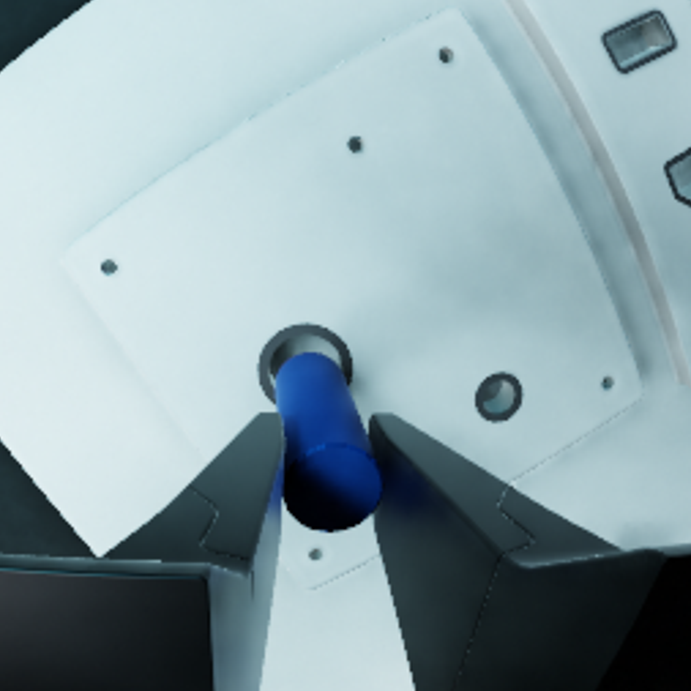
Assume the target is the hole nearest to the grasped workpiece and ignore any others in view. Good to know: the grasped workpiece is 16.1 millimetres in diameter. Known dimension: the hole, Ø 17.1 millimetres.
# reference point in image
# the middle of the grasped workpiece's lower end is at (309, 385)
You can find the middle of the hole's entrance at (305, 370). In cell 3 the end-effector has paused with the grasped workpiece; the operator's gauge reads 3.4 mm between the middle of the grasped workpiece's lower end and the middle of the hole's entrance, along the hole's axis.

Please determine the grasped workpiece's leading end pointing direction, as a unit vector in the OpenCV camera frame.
[0.04, -0.41, 0.91]

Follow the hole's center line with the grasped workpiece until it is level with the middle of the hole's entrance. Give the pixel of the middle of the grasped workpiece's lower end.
(308, 380)

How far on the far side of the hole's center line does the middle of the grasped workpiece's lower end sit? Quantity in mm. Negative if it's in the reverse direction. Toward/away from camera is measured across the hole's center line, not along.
2.7

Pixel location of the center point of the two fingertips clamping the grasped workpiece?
(314, 440)

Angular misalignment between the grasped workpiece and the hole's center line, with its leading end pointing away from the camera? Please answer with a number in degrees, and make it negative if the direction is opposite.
-2

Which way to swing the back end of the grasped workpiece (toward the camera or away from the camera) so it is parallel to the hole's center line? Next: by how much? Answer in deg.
Toward, 2 deg

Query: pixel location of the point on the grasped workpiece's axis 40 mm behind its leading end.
(327, 464)

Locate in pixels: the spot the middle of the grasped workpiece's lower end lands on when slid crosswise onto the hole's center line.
(306, 374)
